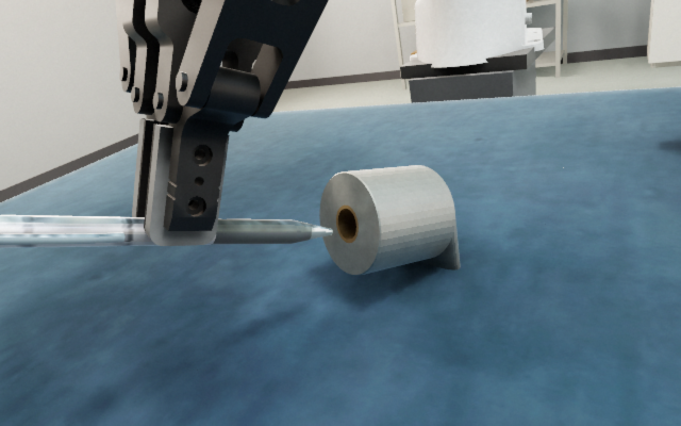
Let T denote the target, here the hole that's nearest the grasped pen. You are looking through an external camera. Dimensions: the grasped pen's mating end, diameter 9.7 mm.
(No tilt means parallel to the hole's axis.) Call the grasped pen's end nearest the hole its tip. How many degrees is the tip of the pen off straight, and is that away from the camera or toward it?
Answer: 5°, away from the camera
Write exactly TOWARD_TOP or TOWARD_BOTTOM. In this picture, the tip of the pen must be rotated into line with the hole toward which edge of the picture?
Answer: TOWARD_TOP
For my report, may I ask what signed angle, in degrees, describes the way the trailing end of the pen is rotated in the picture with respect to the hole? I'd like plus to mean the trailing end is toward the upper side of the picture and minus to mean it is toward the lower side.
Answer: +8°
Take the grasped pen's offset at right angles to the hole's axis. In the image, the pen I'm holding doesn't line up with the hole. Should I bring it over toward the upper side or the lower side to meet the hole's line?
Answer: upper
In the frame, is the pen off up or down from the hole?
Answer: down
